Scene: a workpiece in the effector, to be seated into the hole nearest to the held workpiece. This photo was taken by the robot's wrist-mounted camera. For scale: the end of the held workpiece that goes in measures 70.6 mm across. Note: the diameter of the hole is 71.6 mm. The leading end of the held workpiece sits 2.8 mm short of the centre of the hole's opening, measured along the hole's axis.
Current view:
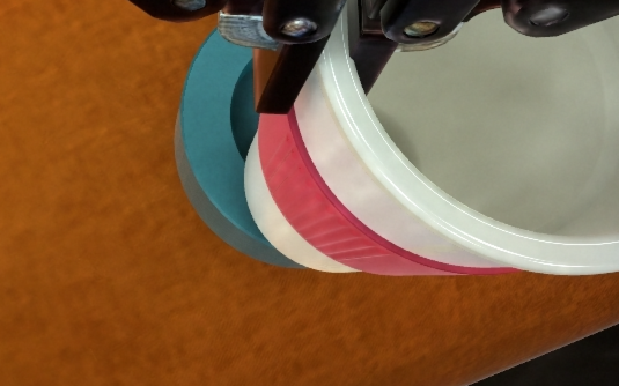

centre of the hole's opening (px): (320, 116)
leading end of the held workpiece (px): (332, 181)
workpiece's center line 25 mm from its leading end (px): (351, 168)
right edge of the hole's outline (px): (410, 118)
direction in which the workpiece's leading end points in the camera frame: [-0.06, 0.24, 0.97]
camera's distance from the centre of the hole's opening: 31.4 cm
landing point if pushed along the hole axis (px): (330, 183)
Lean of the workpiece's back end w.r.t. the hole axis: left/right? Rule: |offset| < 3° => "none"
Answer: none
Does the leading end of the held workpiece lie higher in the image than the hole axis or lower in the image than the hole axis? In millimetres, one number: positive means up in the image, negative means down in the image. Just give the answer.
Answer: -26.5
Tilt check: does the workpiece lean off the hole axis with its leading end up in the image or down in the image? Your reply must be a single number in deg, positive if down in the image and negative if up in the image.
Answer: -0.6
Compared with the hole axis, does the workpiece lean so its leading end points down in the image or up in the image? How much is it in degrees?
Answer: 0.6° up
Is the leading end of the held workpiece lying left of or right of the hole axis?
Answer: right
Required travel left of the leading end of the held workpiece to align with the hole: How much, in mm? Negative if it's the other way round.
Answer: 2.6
